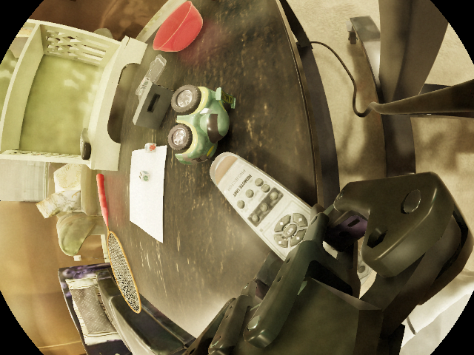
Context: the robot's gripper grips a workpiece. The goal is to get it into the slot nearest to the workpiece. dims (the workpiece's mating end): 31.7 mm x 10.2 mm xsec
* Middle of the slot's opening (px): (153, 103)
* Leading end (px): (216, 161)
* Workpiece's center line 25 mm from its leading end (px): (234, 177)
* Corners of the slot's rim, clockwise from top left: (154, 92), (160, 95), (152, 113), (146, 111)
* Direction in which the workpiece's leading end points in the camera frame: [-0.70, -0.61, 0.37]
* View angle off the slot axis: 25 deg
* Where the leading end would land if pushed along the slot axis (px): (154, 104)
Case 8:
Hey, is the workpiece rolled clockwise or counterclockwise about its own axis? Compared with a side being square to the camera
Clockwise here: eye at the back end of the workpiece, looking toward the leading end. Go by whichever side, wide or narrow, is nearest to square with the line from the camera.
Counterclockwise
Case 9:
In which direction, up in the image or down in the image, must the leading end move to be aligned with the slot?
Up
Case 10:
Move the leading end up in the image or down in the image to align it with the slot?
Up
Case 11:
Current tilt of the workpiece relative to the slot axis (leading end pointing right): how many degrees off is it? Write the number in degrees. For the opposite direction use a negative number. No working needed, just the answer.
-4
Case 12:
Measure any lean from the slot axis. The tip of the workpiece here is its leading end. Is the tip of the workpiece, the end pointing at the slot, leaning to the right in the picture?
No
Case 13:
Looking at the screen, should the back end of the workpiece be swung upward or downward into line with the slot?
upward
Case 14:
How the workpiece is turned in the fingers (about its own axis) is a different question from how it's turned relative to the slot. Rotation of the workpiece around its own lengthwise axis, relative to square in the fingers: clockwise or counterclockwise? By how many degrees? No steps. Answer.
8 deg clockwise
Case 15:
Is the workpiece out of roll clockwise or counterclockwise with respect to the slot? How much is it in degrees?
7 deg clockwise
